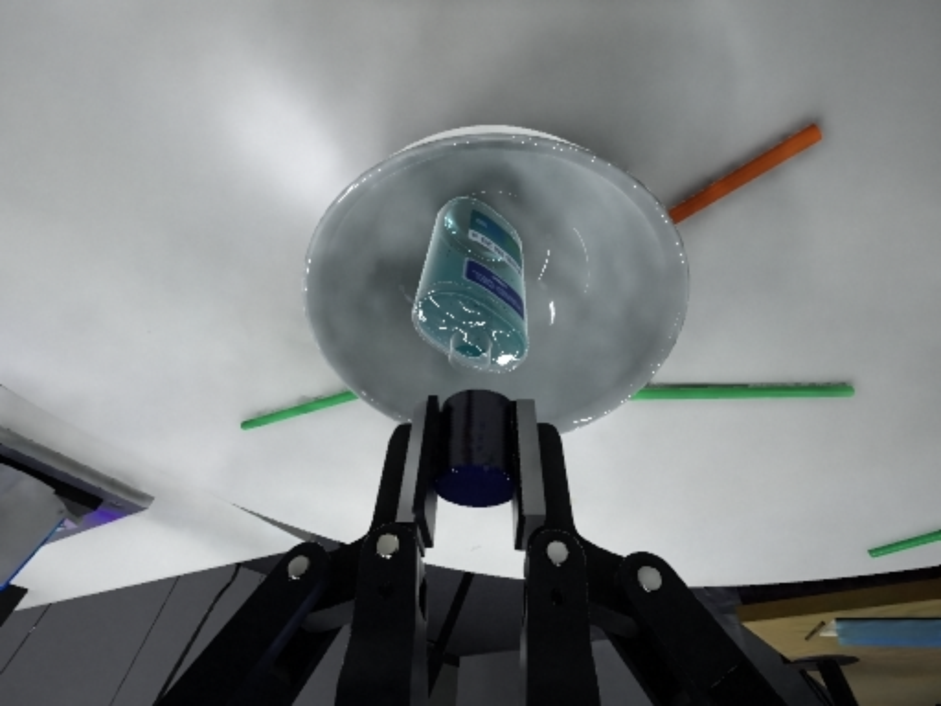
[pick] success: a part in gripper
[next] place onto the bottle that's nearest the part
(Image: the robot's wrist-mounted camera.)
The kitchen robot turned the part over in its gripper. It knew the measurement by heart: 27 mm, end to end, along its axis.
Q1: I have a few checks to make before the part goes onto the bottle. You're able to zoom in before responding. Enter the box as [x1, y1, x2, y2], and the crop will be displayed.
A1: [290, 260, 580, 550]
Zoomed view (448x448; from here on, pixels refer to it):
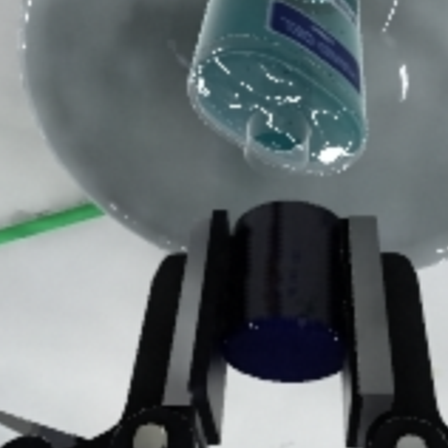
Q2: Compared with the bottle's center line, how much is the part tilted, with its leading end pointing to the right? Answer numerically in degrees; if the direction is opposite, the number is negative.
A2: -1
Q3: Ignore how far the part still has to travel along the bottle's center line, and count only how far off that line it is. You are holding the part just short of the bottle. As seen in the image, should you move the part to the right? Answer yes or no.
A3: No
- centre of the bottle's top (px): [277, 129]
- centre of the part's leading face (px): [290, 235]
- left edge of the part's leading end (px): [233, 231]
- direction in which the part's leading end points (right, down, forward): [0.04, -0.72, 0.69]
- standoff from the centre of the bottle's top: 32.2 mm
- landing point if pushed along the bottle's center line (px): [296, 131]
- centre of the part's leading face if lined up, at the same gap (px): [268, 232]
